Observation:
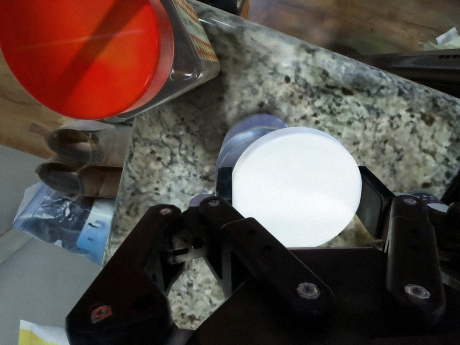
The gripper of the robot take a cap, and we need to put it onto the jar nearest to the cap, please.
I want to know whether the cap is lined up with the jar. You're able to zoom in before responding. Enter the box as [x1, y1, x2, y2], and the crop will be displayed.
[170, 10, 450, 290]
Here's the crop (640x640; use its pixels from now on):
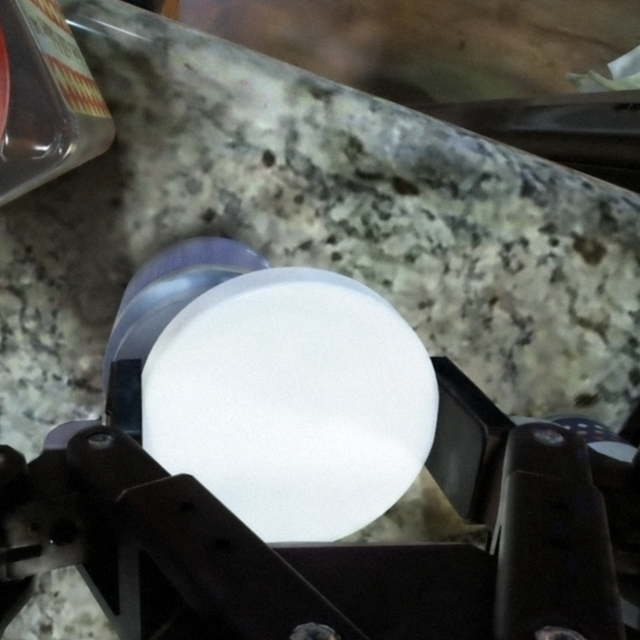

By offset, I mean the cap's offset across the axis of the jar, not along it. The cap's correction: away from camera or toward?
Away from the camera.

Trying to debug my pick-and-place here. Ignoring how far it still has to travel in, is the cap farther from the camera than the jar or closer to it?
Closer

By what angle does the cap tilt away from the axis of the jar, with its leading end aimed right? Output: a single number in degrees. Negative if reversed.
-1

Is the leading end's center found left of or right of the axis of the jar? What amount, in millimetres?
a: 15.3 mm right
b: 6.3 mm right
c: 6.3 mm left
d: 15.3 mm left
a

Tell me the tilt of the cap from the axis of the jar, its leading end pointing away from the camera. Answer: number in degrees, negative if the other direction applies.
-3

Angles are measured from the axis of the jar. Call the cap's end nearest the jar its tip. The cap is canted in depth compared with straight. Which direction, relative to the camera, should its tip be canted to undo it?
Away from the camera

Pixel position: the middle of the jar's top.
(213, 399)

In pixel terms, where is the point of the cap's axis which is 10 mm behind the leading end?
(286, 425)

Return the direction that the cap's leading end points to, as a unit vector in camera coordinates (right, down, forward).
[0.02, -0.38, 0.93]

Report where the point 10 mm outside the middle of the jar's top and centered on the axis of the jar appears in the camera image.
(215, 414)

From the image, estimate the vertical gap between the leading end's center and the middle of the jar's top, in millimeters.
25.6

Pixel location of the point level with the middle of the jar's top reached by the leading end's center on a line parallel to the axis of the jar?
(265, 368)
